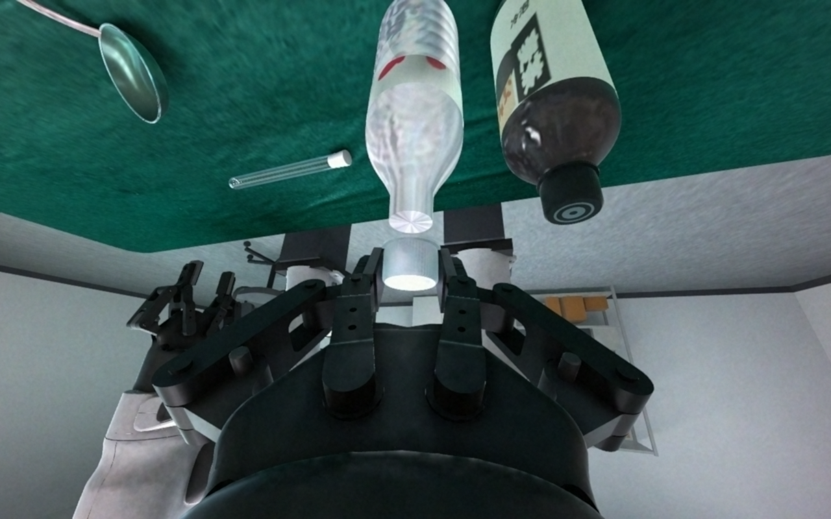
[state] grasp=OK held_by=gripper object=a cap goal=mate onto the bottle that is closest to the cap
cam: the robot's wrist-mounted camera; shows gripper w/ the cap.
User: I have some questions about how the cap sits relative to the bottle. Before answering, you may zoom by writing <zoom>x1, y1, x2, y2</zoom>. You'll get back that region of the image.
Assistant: <zoom>350, 180, 480, 310</zoom>
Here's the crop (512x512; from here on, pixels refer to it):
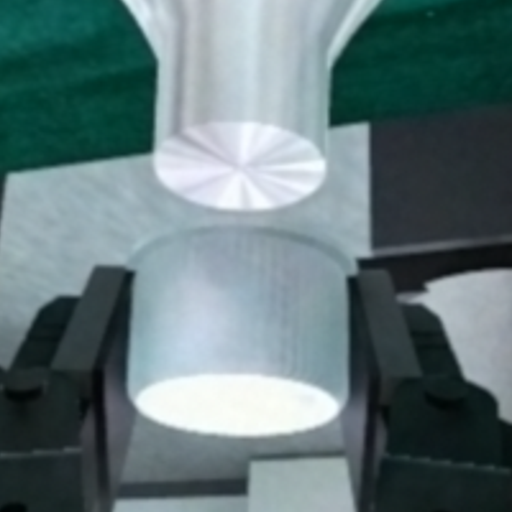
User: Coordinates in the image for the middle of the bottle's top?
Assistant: (240, 170)
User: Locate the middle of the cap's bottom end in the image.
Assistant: (241, 268)
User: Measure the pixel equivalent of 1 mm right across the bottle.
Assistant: 6.6
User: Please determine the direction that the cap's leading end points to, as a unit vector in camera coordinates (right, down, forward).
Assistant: [0.02, -0.92, 0.38]
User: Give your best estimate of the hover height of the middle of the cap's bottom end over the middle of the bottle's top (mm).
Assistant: 14.0
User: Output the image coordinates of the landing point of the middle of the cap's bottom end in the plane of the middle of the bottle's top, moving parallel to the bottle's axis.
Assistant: (244, 187)
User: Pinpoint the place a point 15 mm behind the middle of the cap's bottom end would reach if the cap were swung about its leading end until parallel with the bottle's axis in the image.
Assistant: (238, 361)
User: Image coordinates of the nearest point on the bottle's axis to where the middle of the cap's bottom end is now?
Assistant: (236, 253)
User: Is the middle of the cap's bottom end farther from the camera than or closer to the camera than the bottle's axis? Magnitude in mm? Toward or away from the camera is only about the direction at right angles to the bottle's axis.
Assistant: 5.4 mm farther
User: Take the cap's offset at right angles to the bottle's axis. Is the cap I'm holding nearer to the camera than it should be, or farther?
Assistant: It's farther than it should be.
